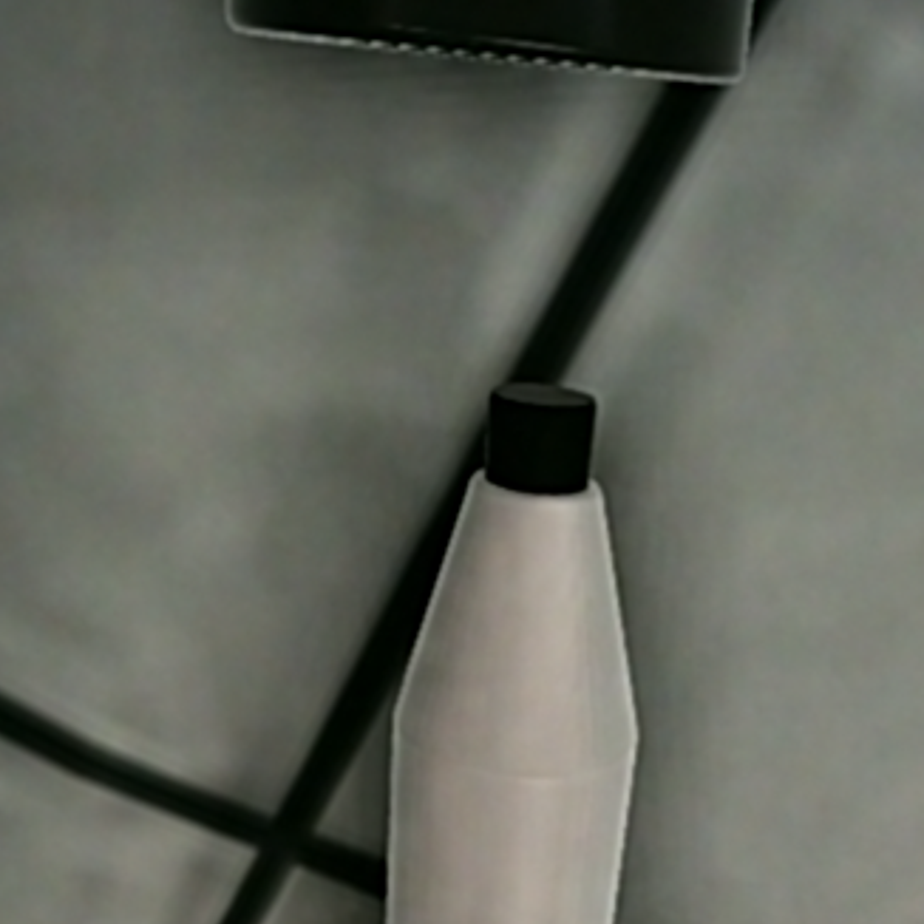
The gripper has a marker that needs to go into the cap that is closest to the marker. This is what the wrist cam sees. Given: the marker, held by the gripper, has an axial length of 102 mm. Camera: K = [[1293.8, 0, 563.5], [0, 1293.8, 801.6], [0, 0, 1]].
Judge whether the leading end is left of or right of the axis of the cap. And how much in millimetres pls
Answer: 2.6 mm right
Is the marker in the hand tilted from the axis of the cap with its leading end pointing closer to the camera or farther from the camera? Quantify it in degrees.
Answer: 1° farther
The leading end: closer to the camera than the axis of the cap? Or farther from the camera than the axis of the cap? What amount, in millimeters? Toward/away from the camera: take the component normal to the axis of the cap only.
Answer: Can't tell exactly from this view: somewhere between 1.0 mm closer and 12.0 mm farther. I'd look again from closer, or from another side.
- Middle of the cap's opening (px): [489, 58]
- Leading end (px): [544, 394]
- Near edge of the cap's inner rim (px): [484, 55]
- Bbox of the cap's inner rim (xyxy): [323, 40, 652, 75]
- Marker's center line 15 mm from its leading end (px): [513, 762]
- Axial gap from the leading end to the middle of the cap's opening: 10.4 mm
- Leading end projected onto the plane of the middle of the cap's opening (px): [570, 67]
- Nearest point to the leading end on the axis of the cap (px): [470, 398]
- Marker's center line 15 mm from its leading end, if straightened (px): [514, 759]
